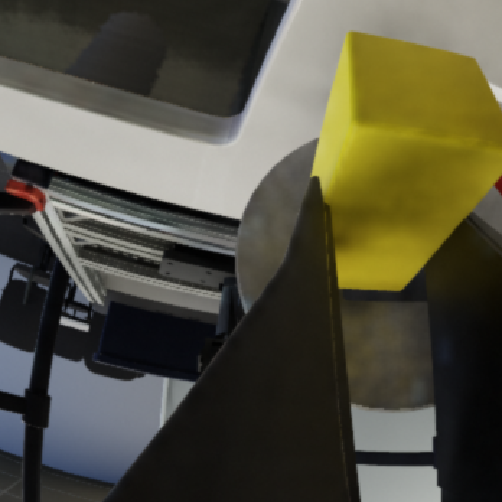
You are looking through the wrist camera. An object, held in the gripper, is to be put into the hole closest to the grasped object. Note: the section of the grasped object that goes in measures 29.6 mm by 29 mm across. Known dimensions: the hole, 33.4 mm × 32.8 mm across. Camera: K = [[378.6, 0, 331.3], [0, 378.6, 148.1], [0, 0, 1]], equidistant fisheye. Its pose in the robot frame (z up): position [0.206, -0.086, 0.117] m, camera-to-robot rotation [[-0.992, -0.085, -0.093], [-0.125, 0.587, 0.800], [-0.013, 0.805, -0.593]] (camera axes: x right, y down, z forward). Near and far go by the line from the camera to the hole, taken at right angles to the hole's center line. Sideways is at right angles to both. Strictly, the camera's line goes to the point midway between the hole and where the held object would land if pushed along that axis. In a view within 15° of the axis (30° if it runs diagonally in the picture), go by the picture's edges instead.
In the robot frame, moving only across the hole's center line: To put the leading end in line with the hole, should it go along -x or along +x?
-x
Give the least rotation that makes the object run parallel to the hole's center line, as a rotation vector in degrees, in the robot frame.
[-6, 0, 3]
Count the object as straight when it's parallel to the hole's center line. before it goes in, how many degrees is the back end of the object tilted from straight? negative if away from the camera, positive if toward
-7°
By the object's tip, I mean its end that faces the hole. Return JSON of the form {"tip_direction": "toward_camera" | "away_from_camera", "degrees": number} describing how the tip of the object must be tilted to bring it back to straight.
{"tip_direction": "away_from_camera", "degrees": 7}
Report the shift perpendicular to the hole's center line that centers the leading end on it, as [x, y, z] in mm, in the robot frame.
[-15.0, 0.0, -0.1]
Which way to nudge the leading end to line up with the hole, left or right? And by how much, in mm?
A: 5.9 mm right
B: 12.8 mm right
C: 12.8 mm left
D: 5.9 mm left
B
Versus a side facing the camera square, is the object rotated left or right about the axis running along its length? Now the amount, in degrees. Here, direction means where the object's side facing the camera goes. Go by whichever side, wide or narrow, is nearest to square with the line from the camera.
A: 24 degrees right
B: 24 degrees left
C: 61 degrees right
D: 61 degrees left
A
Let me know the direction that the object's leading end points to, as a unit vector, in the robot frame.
[0.06, 0.99, 0.11]
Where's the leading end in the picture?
(351, 244)
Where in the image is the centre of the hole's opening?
(396, 251)
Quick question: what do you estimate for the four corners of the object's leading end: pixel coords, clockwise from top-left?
(305, 198), (394, 208), (402, 292), (300, 285)
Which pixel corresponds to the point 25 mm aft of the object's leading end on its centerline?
(375, 195)
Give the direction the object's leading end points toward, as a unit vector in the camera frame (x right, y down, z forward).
[-0.19, 0.66, 0.72]
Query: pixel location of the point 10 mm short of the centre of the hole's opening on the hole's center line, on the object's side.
(406, 238)
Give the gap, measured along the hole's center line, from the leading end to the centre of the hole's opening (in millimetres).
4.6
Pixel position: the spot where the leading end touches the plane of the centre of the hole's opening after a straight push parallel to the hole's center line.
(348, 249)
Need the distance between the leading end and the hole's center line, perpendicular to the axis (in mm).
15.0
